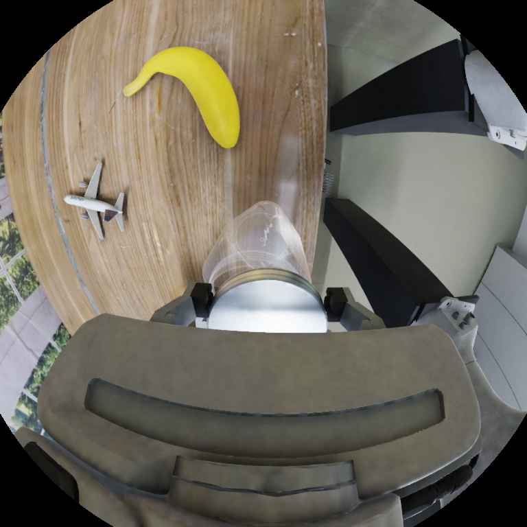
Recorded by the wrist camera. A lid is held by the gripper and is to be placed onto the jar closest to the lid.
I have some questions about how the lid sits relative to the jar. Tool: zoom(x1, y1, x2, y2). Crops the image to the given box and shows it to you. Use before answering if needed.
zoom(140, 170, 390, 420)
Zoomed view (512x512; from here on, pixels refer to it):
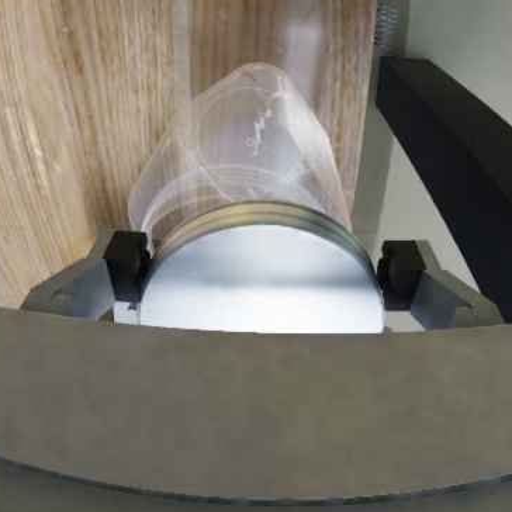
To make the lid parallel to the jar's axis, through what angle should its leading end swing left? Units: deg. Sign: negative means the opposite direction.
-1
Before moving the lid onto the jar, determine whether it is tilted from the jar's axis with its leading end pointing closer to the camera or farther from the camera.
Farther
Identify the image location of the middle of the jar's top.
(232, 280)
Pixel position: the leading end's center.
(260, 307)
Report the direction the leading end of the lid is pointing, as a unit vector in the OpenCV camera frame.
[0.02, -0.36, 0.93]
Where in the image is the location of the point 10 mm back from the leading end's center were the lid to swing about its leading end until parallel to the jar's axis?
(259, 328)
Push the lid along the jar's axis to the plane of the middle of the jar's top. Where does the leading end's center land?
(262, 282)
